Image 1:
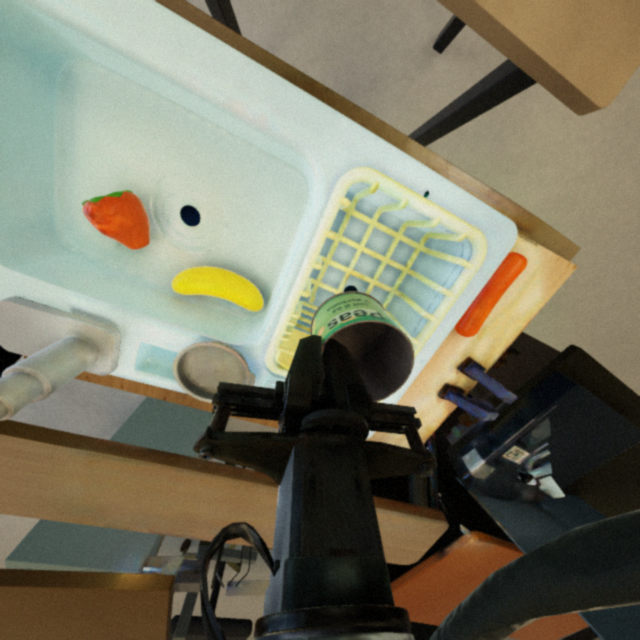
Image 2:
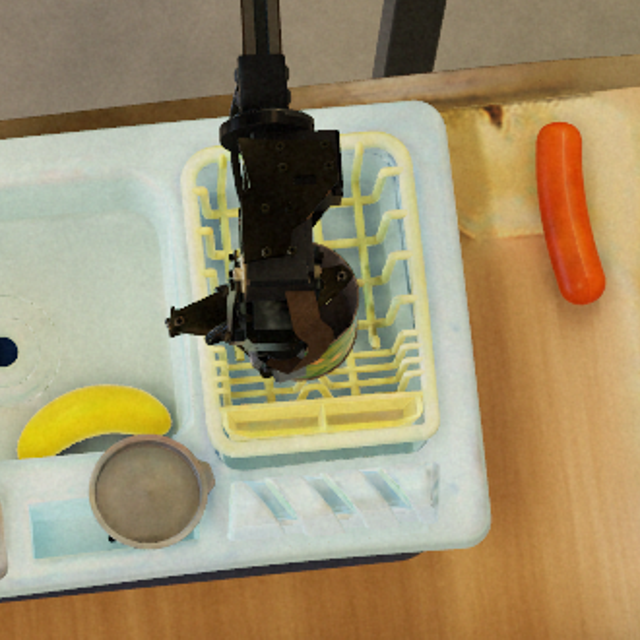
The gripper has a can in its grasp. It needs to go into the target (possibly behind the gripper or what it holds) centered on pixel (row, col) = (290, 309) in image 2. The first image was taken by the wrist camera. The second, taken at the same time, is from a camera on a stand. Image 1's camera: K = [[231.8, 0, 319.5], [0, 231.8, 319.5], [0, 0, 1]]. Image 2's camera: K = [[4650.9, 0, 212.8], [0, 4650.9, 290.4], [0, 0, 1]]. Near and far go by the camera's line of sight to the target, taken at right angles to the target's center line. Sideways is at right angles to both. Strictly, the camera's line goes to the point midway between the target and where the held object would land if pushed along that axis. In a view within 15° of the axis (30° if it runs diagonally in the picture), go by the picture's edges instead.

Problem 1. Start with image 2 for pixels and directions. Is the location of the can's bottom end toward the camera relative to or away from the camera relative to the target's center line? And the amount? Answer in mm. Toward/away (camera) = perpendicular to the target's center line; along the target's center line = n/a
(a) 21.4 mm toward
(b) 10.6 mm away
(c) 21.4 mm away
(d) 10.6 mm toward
a

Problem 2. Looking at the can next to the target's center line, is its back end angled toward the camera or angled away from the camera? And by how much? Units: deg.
Away, 0.3°

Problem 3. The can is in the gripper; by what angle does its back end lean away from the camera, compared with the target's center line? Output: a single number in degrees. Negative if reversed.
0.3
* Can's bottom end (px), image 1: (349, 328)
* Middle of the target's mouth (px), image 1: (368, 310)
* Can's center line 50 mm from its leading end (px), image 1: (363, 361)
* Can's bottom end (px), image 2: (298, 324)
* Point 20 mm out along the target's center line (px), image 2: (311, 280)
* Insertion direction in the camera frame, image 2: [-0.02, 0.28, 0.96]
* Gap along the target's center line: 3.1 mm
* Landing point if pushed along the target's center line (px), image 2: (298, 326)
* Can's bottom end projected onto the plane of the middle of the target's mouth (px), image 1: (348, 327)
